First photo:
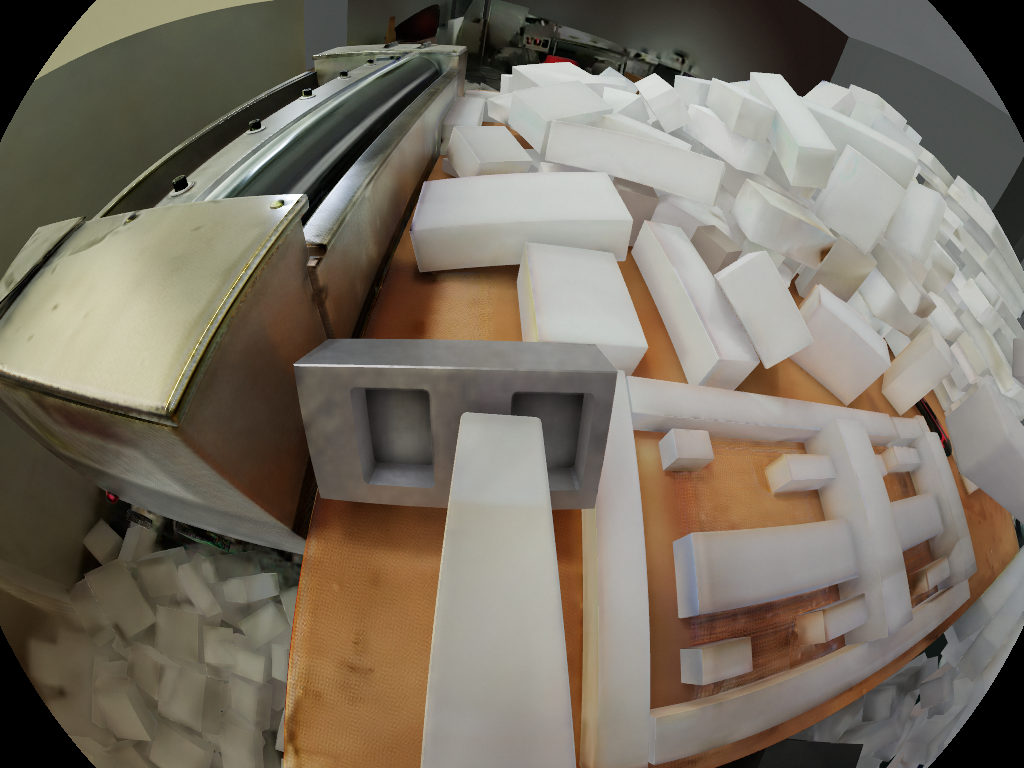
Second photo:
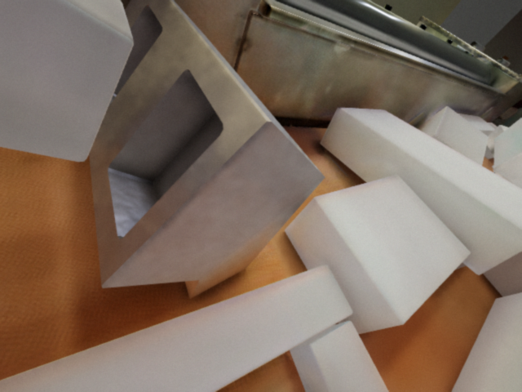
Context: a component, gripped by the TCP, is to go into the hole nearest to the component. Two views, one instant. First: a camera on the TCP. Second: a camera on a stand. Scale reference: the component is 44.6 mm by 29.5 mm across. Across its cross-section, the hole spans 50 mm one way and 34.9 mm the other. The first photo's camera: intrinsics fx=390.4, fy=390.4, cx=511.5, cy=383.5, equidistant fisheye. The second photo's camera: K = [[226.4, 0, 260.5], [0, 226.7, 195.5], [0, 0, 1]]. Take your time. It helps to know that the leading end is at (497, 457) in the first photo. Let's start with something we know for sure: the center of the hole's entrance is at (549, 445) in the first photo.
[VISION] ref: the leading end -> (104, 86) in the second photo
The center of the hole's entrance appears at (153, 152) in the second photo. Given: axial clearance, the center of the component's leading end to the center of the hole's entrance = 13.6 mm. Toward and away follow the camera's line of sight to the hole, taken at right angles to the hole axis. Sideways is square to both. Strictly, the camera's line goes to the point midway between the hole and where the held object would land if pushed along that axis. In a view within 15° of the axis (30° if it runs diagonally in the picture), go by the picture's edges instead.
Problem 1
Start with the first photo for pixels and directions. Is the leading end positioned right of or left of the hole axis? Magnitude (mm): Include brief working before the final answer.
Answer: Leading end at (497, 457), hole at (549, 445)
Gap along the axis ≈ 13.6 mm
Pushed straight in, it lands at (497, 440)
Its miss has a component of 51.2 px left
Scale that way ≈ 2.31 px/mm
Offset = 51.2 / 2.31 = 22.2 mm
Final answer: Left, 22.2 mm
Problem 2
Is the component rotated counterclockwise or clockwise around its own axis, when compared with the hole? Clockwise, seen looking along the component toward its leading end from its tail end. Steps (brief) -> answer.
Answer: Across its leading end, its midline runs from (461, 454) to (533, 459)
Matched to the hole, that would run from (461, 455) to (533, 457)
So it's rolled about 3° clockwise
Final answer: Clockwise
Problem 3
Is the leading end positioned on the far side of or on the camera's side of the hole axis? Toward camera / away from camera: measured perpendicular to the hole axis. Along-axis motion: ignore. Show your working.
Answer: The first photo: leading end at (497, 457), hole at (549, 445)
The second photo: leading end at (104, 86), hole at (153, 152)
Let g be the gap along the axis, d the offset away from the first photo's camera, and s the offset to the right in the first photo
s ≈ -22.1 mm
In the first photo it looks 0.1 mm out along the axis: 0.52 g + 0.85 d + 0.11 s = 0.1
In the second photo it looks 20.6 mm out along the axis: 0.89 g + 0.17 d - 0.43 s = 20.6
Solving: g = 13.5 mm, d = -5.3 mm
Final answer: Camera's side
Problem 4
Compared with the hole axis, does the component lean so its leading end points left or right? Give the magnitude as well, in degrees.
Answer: Right, 2°
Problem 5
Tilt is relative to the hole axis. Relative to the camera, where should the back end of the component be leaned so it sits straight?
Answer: Toward the camera
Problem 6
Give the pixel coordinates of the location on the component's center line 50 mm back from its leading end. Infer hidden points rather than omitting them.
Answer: (495, 565)
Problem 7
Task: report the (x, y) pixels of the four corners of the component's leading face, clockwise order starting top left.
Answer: (462, 410), (541, 415), (527, 495), (460, 491)
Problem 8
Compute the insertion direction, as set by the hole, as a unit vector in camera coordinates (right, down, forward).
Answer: [-0.03, -0.37, 0.93]
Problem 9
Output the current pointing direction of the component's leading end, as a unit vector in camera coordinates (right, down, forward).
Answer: [-0.01, -0.53, 0.85]
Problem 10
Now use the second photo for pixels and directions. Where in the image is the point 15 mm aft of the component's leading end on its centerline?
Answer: (40, 59)
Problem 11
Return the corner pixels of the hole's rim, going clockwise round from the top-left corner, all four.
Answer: (187, 66), (226, 128), (118, 242), (107, 167)
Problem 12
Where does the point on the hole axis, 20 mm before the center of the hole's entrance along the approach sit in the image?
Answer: (80, 120)
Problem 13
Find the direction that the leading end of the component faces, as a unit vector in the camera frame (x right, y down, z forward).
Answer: [0.66, 0.13, 0.74]
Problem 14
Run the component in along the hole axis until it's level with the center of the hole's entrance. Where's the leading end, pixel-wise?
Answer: (144, 109)
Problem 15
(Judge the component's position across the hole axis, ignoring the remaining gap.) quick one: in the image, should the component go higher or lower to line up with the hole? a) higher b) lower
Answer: b
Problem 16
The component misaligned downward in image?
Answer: No
